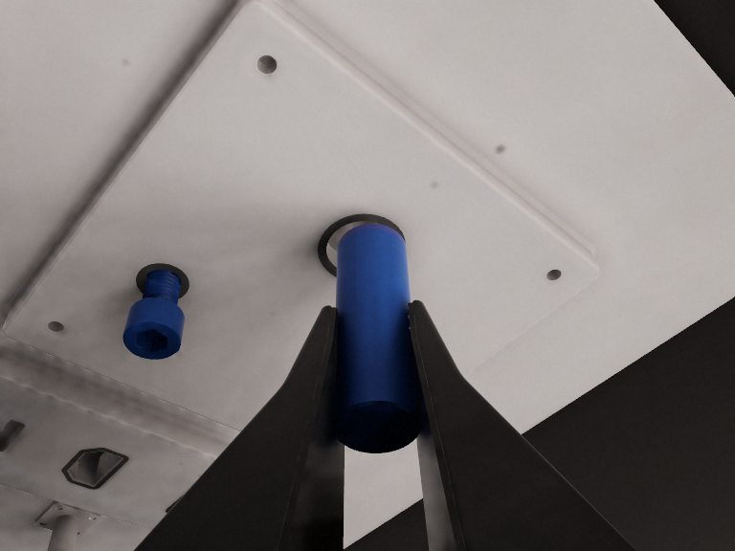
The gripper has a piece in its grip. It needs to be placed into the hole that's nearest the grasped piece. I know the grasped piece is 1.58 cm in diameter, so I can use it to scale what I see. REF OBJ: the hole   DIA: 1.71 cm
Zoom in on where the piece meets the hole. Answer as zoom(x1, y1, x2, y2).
zoom(230, 60, 650, 480)
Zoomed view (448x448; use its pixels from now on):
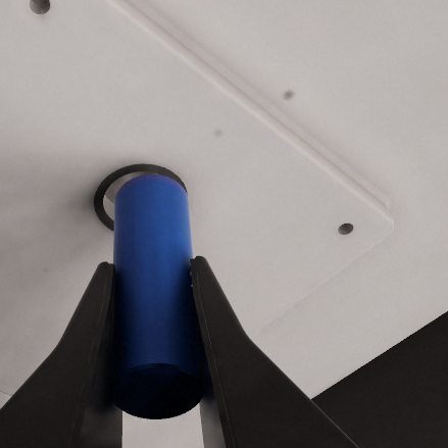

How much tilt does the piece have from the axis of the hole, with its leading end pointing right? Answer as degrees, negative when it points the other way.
4.2

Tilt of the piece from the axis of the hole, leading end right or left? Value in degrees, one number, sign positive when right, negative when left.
4.2

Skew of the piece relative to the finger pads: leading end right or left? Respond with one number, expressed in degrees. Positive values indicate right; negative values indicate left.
0.0

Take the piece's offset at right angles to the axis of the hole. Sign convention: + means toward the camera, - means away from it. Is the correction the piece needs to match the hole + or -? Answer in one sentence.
The correction is -.

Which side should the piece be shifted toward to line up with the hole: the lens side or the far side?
the far side
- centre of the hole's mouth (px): (141, 201)
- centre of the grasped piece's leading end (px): (151, 201)
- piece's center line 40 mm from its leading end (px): (155, 350)
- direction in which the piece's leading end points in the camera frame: [-0.01, -0.68, 0.73]
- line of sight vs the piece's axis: 40.7°
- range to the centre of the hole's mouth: 16.7 cm
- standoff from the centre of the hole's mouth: 6.2 mm
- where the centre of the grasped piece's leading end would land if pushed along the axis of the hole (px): (148, 183)
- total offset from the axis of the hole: 5.4 mm
